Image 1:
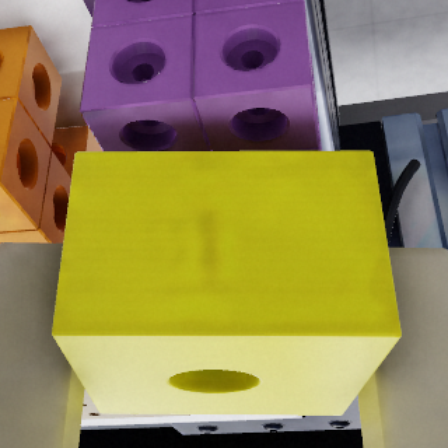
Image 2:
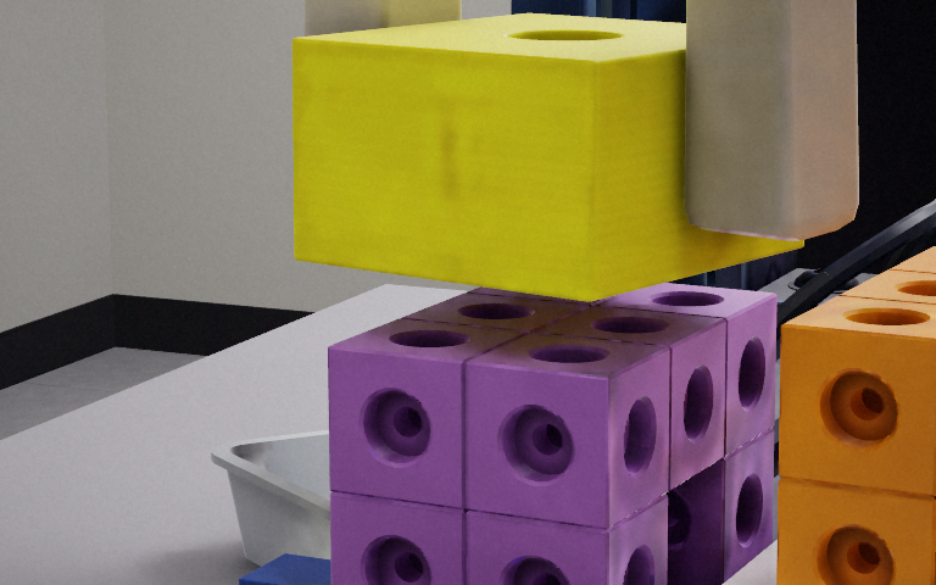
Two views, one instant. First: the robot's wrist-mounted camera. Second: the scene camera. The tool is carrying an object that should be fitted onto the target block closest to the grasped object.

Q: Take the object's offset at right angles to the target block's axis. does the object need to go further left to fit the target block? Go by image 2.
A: no
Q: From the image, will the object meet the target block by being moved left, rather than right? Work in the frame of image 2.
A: No
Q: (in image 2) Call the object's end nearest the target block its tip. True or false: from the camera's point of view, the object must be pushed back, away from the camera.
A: True
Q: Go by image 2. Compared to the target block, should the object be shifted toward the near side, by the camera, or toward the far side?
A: Toward the far side, 2.0 mm.
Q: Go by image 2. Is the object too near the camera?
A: Yes
